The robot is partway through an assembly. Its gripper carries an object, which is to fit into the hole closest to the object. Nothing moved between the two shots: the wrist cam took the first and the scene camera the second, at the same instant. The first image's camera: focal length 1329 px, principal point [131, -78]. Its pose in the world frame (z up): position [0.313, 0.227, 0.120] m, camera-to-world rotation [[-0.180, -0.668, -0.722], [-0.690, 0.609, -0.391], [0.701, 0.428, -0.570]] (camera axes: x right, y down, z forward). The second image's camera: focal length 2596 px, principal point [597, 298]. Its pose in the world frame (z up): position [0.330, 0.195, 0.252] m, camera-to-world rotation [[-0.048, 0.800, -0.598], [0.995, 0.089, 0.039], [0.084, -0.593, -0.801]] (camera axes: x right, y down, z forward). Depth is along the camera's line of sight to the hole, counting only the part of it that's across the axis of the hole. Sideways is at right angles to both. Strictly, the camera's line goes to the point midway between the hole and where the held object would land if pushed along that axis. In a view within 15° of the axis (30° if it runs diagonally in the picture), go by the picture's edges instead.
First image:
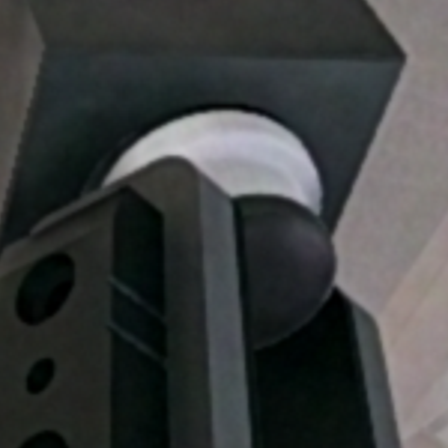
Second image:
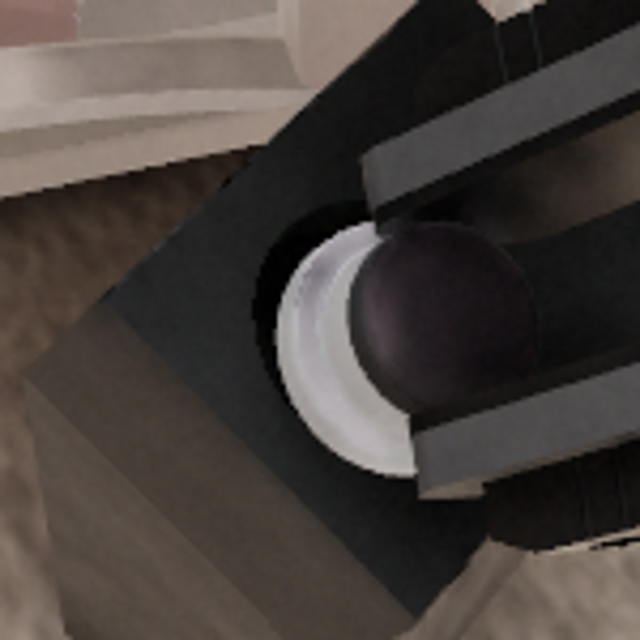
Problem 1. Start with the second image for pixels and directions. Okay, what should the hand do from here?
Tilt the object's tail end 4.4° up in the image, pivoting on its leading end. Move the object 2.1 mm up in the image and 3.9 mm farther from the camera. Then push it straight in.
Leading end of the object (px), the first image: [203, 196]
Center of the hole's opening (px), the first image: [192, 197]
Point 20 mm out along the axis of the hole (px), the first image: [259, 343]
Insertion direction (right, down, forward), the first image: [-0.28, -0.52, 0.80]
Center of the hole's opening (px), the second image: [381, 329]
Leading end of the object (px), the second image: [387, 353]
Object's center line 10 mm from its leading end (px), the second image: [441, 325]
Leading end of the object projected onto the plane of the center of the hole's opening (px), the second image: [366, 368]
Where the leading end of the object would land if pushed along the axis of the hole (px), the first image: [190, 168]
